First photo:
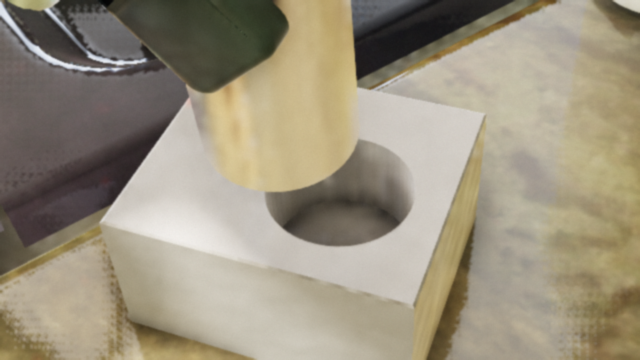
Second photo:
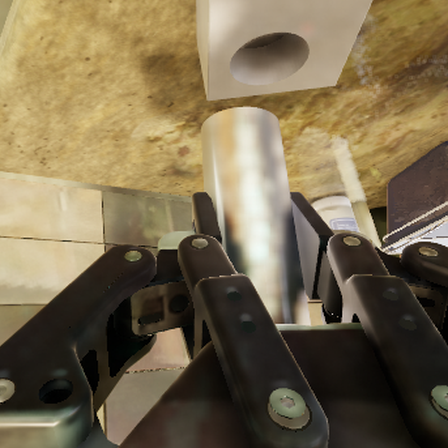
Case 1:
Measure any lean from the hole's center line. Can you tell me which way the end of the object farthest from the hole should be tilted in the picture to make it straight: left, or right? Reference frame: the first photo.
Right
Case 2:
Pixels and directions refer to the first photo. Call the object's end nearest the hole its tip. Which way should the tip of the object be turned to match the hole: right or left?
Left
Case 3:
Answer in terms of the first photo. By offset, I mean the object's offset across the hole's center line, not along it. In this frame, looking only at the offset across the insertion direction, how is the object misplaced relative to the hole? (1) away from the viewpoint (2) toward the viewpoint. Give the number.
2
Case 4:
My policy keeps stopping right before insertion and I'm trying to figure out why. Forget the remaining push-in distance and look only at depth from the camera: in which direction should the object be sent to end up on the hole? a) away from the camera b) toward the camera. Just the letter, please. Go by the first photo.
a
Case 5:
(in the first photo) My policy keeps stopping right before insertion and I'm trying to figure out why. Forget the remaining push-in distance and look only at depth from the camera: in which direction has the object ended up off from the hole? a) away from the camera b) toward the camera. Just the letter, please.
b
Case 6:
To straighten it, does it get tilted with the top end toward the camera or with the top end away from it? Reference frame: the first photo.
Top away
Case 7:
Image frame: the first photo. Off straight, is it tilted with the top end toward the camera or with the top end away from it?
Top toward
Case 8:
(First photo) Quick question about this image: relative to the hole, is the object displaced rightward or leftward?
It's displaced leftward.
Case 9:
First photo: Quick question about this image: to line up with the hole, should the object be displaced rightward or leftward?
It should be displaced rightward.
